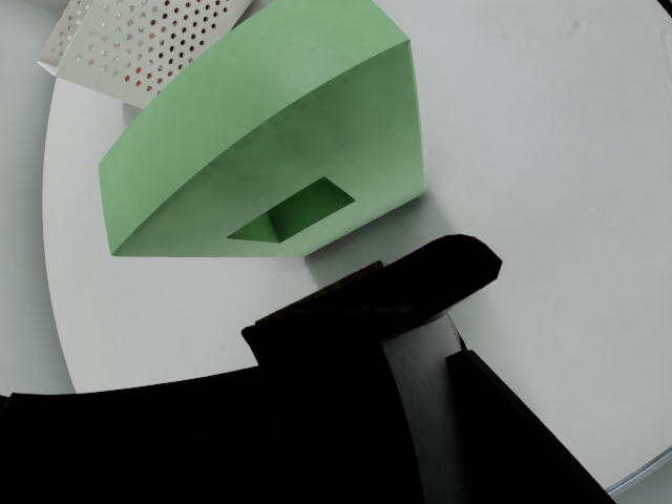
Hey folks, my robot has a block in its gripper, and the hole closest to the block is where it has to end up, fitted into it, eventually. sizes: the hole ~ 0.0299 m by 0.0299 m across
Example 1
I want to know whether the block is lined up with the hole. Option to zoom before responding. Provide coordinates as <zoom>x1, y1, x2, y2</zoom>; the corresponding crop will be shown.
<zoom>50, 40, 410, 400</zoom>
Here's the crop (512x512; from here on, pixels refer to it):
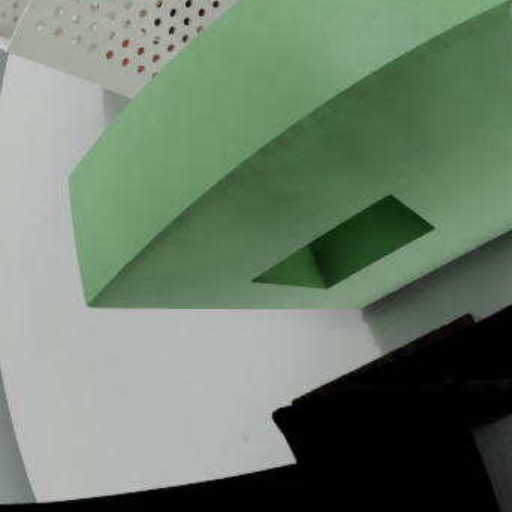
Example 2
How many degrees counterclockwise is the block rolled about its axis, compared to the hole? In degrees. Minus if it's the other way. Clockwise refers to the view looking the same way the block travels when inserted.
-5.0
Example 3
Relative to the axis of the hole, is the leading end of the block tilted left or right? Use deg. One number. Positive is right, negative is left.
-1.2
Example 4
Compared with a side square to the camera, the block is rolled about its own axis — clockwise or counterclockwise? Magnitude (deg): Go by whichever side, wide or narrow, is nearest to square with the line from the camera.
Counterclockwise, 14.4°
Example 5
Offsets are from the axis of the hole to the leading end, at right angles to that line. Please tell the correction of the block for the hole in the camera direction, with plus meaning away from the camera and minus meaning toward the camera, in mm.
+9 mm
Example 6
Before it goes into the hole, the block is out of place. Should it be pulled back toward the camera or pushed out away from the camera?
Pushed out
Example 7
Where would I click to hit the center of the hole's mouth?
(351, 251)
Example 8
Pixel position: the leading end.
(398, 353)
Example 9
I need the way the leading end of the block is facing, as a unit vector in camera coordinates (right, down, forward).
[-0.44, -0.89, 0.15]
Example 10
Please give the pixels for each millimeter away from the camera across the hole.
1.5
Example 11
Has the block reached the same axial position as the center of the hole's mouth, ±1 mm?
No
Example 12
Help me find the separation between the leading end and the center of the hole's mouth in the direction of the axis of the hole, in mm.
23 mm
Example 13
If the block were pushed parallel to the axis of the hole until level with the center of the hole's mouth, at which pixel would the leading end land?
(346, 237)
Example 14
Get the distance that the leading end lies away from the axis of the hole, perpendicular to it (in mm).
9 mm
